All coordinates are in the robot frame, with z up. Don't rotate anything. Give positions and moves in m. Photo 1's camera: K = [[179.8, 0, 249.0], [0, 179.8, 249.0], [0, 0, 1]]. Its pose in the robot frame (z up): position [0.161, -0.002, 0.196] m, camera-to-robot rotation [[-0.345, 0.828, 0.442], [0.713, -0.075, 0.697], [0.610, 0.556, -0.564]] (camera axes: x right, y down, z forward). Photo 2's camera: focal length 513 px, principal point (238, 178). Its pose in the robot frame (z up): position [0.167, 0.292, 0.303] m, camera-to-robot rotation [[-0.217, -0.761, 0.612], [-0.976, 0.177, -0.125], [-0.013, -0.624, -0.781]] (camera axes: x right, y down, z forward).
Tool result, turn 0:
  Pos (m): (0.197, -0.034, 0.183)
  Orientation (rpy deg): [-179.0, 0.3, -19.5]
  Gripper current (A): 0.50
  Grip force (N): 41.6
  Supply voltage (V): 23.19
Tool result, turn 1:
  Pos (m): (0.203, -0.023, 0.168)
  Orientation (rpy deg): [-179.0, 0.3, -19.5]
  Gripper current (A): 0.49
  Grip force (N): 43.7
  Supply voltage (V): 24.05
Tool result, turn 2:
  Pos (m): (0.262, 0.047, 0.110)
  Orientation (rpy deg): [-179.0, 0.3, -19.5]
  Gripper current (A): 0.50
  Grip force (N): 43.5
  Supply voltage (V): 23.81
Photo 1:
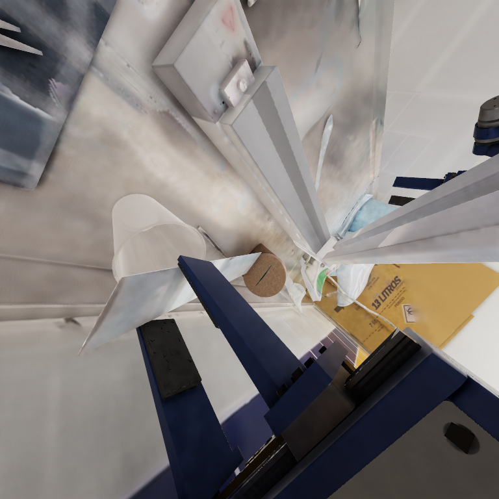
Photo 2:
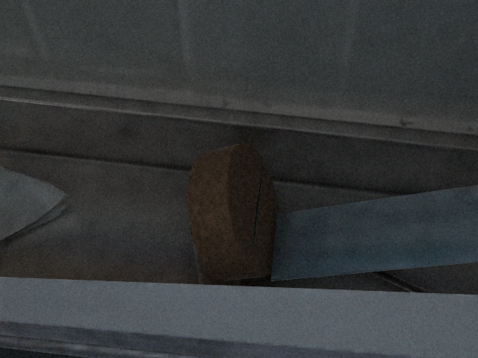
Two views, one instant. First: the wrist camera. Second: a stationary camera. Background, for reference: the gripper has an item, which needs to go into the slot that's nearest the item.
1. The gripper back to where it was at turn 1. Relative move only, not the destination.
(-0.059, -0.070, 0.058)
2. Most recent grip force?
43.5 N
